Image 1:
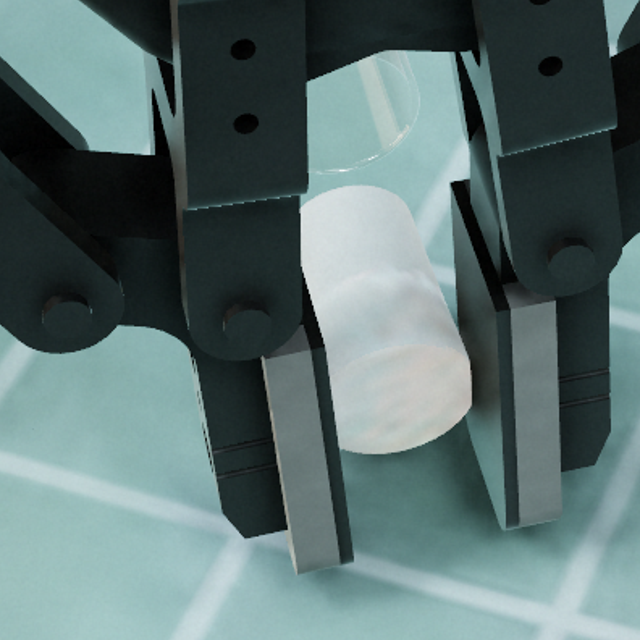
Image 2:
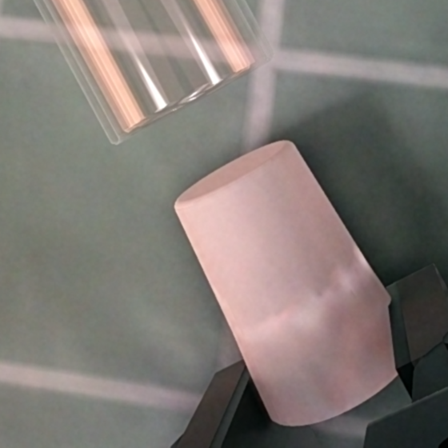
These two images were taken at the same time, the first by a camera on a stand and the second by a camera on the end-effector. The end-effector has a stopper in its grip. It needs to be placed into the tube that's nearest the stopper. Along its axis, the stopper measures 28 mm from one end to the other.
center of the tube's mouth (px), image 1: (340, 114)
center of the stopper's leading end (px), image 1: (347, 227)
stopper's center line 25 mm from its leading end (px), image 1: (390, 382)
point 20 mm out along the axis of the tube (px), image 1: (377, 223)
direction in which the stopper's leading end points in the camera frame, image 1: [-0.24, -0.73, 0.64]
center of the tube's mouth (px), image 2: (194, 100)
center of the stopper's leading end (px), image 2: (231, 170)
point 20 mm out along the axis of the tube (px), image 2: (284, 265)
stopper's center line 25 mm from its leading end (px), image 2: (331, 354)
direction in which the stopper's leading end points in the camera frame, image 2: [-0.47, -0.88, -0.05]
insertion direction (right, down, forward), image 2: [-0.48, -0.88, 0.02]
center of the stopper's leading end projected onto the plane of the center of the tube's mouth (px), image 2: (194, 102)
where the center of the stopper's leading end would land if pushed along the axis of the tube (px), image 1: (331, 178)
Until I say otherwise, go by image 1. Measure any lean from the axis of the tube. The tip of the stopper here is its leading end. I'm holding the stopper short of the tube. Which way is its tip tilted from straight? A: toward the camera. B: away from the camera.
A
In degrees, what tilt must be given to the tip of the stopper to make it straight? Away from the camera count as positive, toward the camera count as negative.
+4°
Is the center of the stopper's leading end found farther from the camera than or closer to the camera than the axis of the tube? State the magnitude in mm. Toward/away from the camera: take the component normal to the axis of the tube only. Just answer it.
farther, 9.8 mm
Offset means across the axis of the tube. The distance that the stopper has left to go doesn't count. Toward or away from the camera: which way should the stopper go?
Toward the camera
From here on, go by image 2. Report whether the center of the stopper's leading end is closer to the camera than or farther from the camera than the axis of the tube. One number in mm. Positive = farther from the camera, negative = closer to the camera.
+10.4
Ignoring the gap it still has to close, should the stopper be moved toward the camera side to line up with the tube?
Yes
